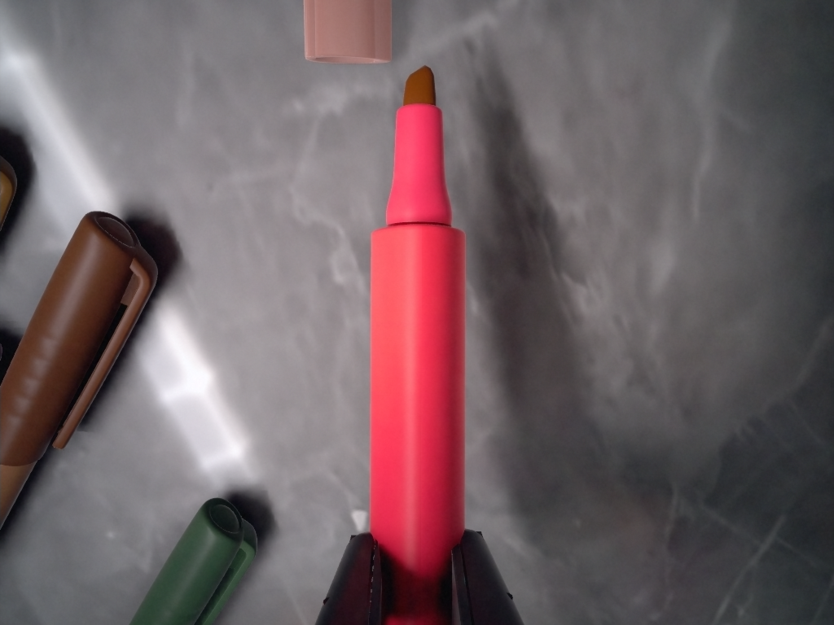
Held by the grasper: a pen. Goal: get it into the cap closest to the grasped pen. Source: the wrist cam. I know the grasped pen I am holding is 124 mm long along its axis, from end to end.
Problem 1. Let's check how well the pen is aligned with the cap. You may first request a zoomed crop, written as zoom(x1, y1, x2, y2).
zoom(270, 0, 720, 450)
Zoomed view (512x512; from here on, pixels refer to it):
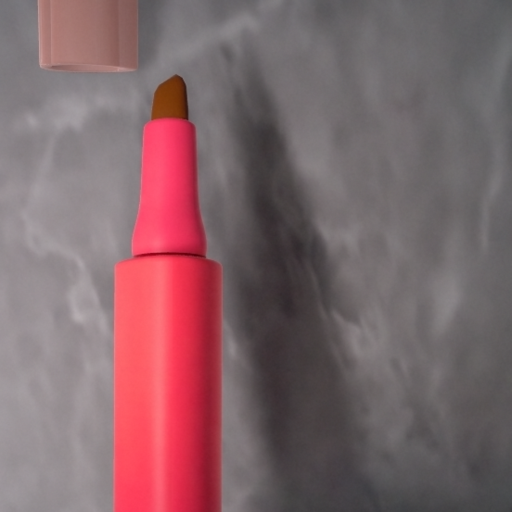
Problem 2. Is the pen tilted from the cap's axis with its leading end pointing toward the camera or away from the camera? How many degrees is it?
Away, 18°
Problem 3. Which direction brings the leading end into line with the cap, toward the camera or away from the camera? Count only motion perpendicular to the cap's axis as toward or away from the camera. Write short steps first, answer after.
Leading end at (173, 74), cap at (85, 68)
Gap along the axis ≈ 1.7 mm
Pushed straight in, it lands at (173, 61)
Its miss has a component of 9.2 px toward the camera
Scale that way ≈ 0.64 px/mm
Offset = 9.2 / 0.64 = 14.4 mm
Answer: Away
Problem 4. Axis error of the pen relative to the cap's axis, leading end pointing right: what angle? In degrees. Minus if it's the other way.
0
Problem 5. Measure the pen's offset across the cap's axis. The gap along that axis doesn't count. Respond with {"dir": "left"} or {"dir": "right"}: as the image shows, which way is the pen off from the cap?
{"dir": "right"}
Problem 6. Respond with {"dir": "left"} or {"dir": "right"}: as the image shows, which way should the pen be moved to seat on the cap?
{"dir": "left"}
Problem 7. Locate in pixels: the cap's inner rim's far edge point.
(87, 71)
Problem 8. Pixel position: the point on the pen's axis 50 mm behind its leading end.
(171, 430)
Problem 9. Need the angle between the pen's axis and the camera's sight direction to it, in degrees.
68°
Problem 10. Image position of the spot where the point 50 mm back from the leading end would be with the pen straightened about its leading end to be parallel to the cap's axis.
(166, 405)
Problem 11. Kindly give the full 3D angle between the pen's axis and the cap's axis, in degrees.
18°
